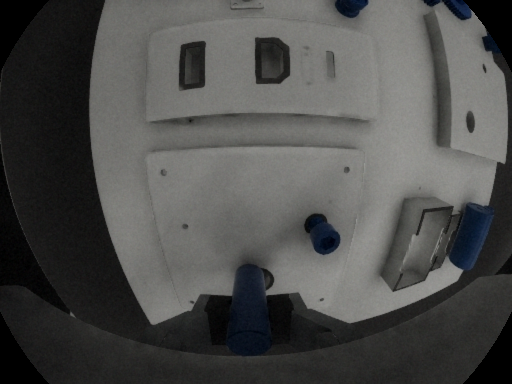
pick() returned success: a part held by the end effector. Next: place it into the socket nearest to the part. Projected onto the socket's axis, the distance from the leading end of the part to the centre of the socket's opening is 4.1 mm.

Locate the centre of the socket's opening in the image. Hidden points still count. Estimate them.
[256, 281]

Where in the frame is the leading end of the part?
[249, 275]

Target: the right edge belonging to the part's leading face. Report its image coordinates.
[263, 275]

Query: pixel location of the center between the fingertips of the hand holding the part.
[249, 306]

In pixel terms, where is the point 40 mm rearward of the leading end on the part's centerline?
[249, 326]

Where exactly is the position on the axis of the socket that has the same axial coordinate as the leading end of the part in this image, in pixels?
[256, 285]

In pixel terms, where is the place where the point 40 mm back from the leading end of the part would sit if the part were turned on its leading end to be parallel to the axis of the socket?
[247, 336]

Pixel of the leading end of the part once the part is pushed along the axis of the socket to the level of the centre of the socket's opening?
[249, 271]

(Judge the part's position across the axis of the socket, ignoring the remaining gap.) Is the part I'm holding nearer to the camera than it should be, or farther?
It's nearer than it should be.

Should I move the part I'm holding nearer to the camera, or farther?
I should move it farther.

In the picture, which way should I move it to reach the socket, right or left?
right

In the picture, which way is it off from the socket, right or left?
left

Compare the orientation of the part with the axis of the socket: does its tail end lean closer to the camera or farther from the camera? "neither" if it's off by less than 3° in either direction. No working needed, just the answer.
closer

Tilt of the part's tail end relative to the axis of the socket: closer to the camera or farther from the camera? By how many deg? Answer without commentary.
closer, 10.6°
